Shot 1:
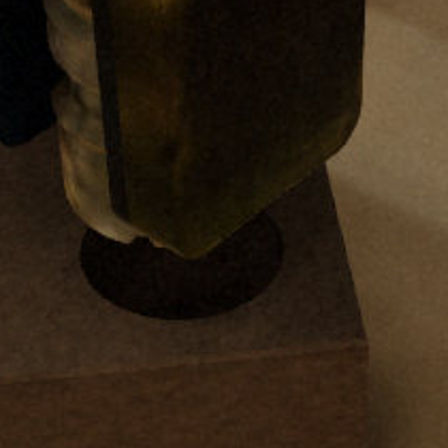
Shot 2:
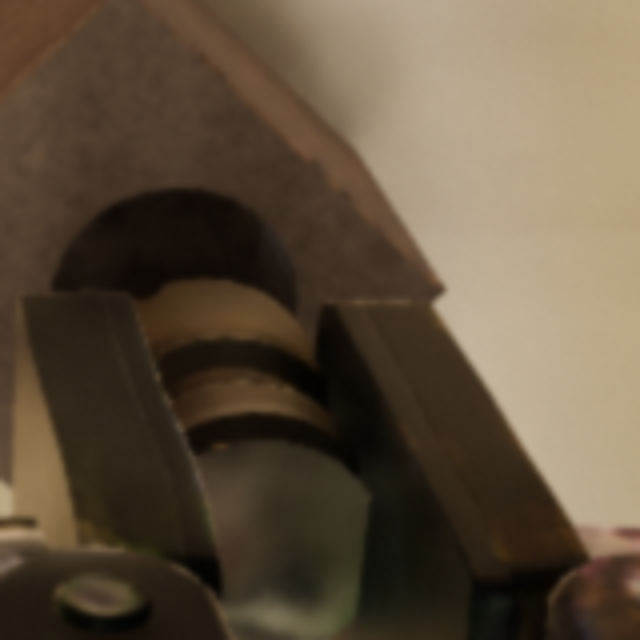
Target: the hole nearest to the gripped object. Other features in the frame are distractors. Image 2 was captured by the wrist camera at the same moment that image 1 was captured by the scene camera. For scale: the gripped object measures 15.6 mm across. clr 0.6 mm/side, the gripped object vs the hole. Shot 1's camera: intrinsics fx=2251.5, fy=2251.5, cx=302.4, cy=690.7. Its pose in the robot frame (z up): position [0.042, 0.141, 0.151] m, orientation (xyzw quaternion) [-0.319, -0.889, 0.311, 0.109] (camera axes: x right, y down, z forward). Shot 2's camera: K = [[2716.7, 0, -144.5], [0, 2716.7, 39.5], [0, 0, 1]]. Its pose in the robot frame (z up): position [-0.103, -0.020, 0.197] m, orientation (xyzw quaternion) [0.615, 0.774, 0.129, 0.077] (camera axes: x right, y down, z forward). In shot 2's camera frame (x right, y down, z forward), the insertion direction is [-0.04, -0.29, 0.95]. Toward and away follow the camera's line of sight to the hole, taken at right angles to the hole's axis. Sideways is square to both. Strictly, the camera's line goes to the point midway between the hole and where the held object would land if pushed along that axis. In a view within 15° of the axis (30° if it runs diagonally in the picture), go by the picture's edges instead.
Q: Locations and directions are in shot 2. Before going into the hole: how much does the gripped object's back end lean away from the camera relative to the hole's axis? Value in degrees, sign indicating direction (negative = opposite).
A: +1
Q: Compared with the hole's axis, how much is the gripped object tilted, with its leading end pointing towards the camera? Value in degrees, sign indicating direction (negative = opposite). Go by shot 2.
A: +1
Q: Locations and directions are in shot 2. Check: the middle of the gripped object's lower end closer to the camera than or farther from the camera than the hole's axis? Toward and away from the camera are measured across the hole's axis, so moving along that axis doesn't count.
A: farther
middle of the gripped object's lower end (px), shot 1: (164, 190)
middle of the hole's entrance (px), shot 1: (182, 250)
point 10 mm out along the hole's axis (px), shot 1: (176, 151)
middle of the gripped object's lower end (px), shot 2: (195, 380)
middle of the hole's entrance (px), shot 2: (173, 305)
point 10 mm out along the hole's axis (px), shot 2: (197, 366)
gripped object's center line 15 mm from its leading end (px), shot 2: (233, 491)
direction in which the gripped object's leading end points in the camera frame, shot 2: [-0.03, -0.32, 0.95]
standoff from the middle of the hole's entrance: 7.6 mm
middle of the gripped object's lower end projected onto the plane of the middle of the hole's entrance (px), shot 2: (177, 333)
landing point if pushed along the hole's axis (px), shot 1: (169, 265)
